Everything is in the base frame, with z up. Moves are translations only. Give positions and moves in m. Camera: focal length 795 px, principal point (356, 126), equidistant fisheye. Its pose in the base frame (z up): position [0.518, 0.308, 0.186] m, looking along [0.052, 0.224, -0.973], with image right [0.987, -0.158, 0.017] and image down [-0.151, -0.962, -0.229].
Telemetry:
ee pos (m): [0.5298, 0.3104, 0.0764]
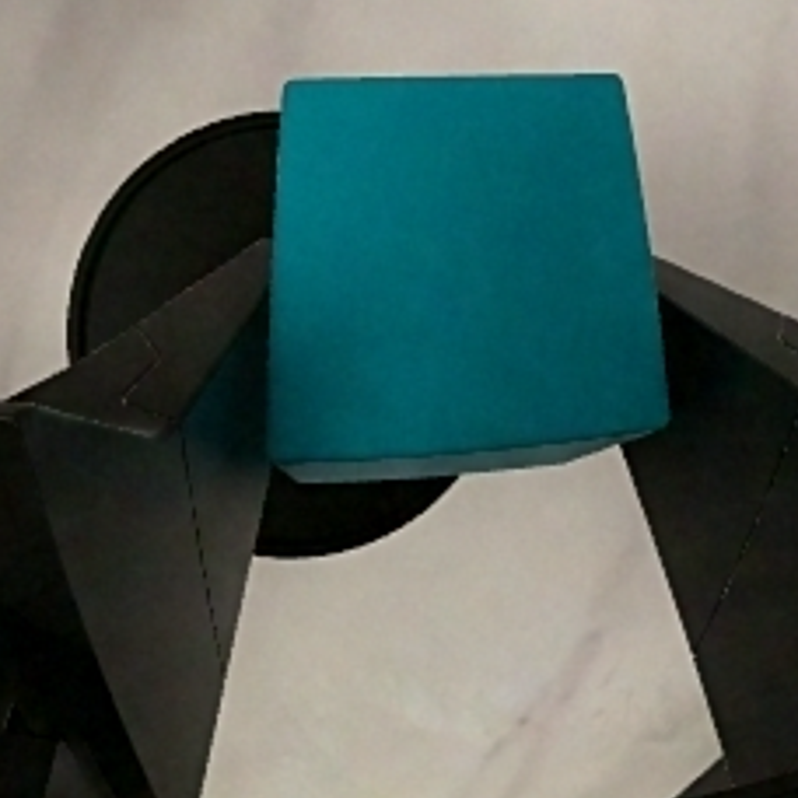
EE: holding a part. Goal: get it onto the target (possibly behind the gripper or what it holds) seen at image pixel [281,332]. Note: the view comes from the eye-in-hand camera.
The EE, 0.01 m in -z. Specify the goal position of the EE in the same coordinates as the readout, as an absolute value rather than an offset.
[0.5298, 0.3104, 0.0664]
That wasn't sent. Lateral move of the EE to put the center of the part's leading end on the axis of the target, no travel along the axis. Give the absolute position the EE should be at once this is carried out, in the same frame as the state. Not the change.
[0.5050, 0.3141, 0.0764]
